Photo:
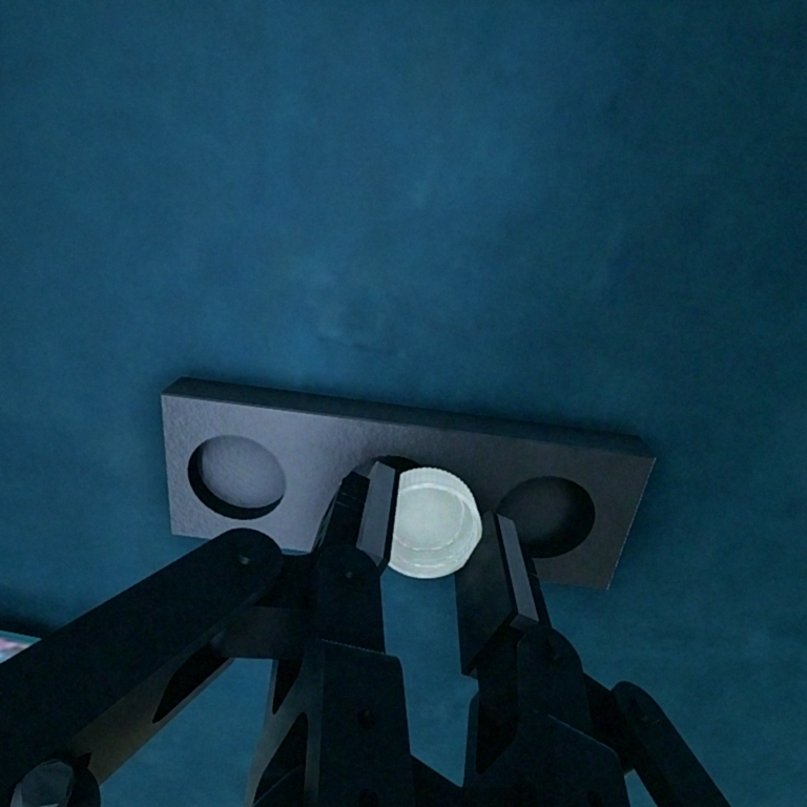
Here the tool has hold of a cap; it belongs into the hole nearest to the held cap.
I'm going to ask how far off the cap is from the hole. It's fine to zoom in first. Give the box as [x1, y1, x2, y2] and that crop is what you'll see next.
[270, 320, 540, 590]
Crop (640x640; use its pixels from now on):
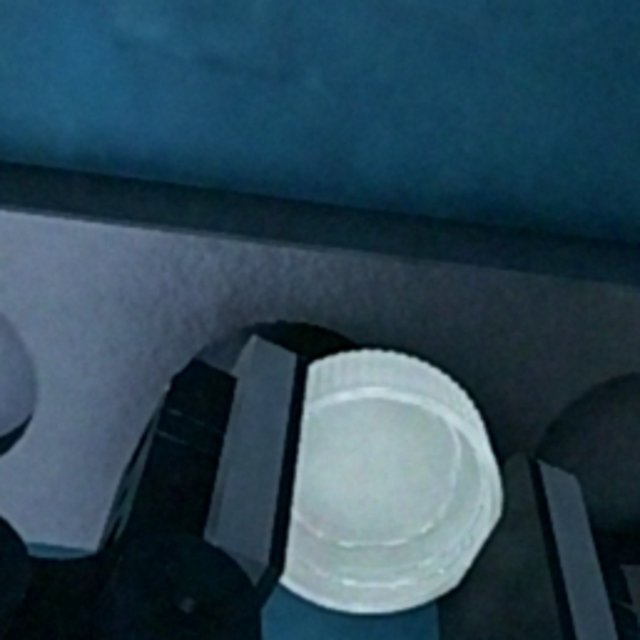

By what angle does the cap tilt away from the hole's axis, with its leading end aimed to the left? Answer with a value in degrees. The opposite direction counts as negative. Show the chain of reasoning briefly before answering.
Leading end at [368, 453]
10 mm back along its center line: [371, 500]
If it were straight, that would be at [367, 505]
The difference has a component of 3.2 px to the right
At about 8.72 px/mm, that's 3.2 / 8.72 = 0.4 mm
Its tail end leans asin(0.4 / 10) = 2° that way, so its leading end points to the left
=> 2

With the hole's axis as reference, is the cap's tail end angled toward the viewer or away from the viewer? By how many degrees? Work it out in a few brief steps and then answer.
Leading end at [368, 453]
10 mm back along its center line: [371, 500]
If it were straight, that would be at [367, 505]
The difference has a component of 4.9 px toward the viewer
At about 7.17 px/mm, that's 4.9 / 7.17 = 0.7 mm
Its tail end leans asin(0.7 / 10) = 4° that way, so its leading end points away from the viewer
=> Toward, 4°

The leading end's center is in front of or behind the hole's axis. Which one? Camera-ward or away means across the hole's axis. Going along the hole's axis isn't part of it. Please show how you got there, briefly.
Leading end at [368, 453], hole at [285, 424]
Gap along the axis ≈ 6.4 mm
Pushed straight in, it lands at [368, 424]
Its miss has a component of 6.3 px toward the viewer
Scale that way ≈ 6.63 px/mm
Offset = 6.3 / 6.63 = 1.0 mm
=> In front
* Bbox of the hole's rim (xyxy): [169, 321, 403, 520]
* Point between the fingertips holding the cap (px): [375, 498]
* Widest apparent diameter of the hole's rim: 235 px
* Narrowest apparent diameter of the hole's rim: 197 px
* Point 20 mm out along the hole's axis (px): [273, 525]
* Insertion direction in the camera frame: [0.05, -0.39, 0.92]
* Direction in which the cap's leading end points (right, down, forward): [0.01, -0.33, 0.94]
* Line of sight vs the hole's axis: 34°
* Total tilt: 4°
